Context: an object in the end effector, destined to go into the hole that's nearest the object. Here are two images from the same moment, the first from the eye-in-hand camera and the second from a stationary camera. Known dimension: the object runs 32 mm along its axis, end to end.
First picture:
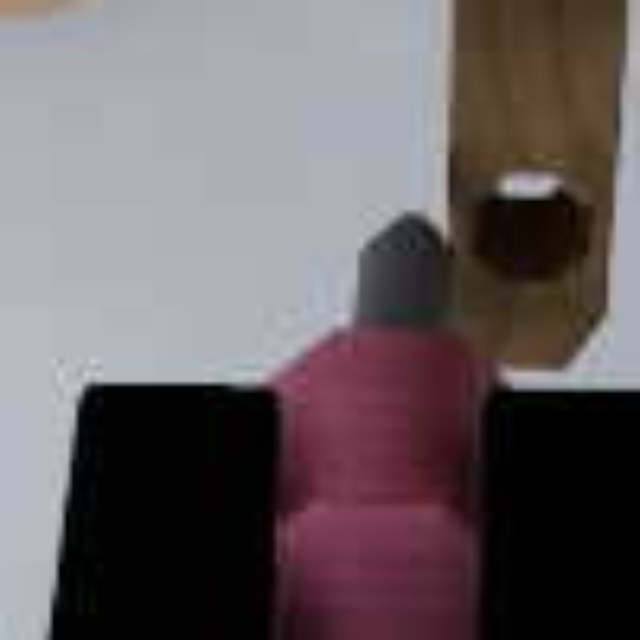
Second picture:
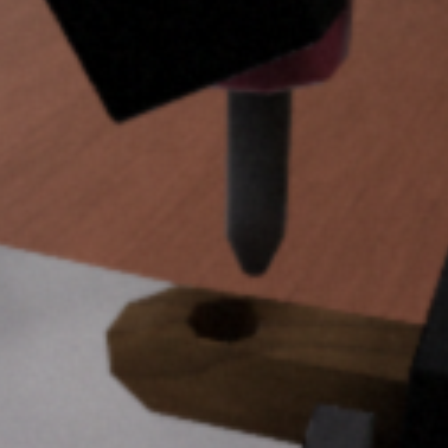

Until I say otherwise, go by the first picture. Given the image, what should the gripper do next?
Move the object 6.4 mm right and 0.7 mm to the far side. Then slide it straight in.
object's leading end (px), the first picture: (412, 227)
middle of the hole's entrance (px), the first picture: (531, 227)
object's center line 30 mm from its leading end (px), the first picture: (379, 590)
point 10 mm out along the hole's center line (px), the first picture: (535, 331)
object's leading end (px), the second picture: (254, 273)
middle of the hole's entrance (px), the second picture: (226, 319)
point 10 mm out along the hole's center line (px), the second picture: (225, 217)
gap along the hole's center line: 1.2 mm
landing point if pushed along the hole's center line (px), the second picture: (254, 283)
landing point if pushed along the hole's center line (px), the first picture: (412, 216)
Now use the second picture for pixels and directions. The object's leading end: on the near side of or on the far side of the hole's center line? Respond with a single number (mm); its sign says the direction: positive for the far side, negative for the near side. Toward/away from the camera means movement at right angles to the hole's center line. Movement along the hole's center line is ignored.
5.9
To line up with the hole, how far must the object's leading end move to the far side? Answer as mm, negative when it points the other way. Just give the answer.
-5.9
